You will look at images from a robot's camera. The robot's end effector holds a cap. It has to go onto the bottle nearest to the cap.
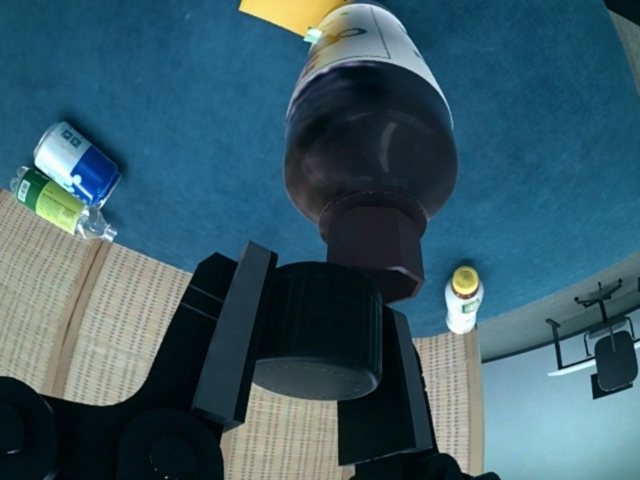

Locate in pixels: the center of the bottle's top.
(373, 289)
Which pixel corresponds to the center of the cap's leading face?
(318, 304)
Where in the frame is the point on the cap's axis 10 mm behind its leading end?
(313, 342)
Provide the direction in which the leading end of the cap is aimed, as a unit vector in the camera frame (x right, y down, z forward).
[0.10, -0.70, 0.71]
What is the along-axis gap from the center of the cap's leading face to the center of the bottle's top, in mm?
5.0
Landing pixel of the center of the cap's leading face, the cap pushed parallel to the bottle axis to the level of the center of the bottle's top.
(320, 284)
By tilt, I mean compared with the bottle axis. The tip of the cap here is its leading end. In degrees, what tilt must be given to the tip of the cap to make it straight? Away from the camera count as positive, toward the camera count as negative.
-11.9°
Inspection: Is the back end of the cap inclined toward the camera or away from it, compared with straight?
The back end is inclined 11.9° toward the camera.
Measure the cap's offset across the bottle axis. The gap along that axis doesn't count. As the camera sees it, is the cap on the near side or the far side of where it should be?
the near side
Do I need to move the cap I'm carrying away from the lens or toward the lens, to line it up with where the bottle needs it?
I need to move it away from the lens.
